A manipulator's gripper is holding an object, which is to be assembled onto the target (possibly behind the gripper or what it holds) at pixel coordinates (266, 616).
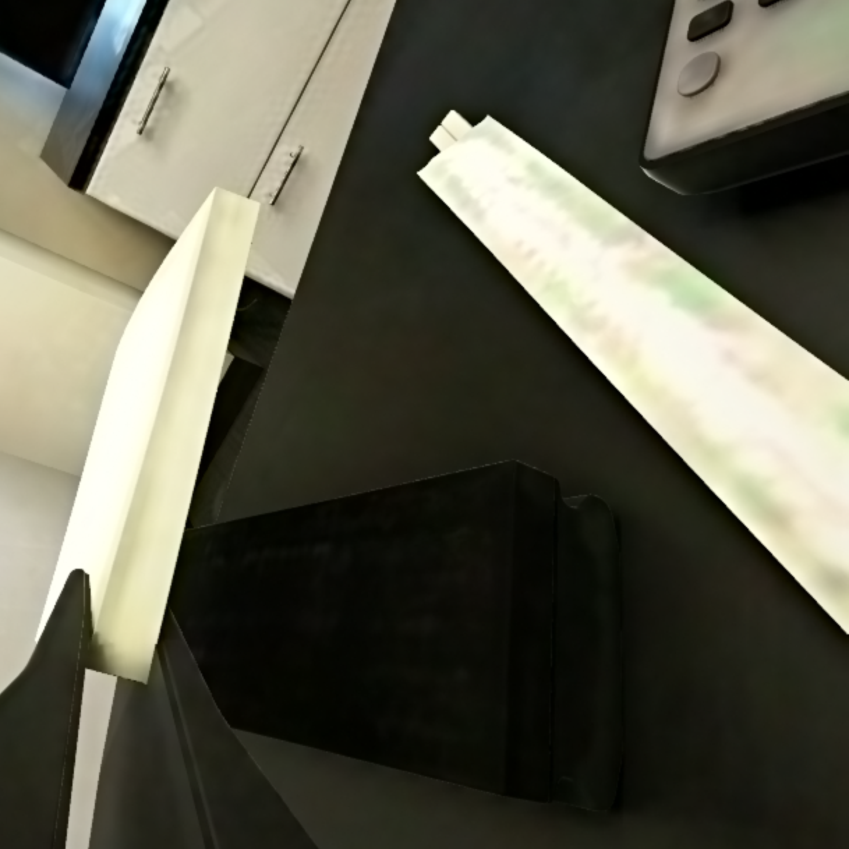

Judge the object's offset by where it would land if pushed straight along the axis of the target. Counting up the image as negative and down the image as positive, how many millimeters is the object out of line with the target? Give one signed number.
-23.6 mm
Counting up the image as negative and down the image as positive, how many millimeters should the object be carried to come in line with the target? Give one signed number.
+23.6 mm
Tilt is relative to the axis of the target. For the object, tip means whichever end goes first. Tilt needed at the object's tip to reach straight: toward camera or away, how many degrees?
Away, 12.2°
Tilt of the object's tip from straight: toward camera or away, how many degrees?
Toward, 12.2°
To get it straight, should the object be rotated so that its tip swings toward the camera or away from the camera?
Away from the camera
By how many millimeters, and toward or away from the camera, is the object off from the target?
12.8 mm toward the camera.
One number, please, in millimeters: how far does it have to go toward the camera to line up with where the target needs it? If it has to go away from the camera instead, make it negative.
-12.8 mm
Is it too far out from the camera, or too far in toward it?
Too far in toward the camera, 12.8 mm.
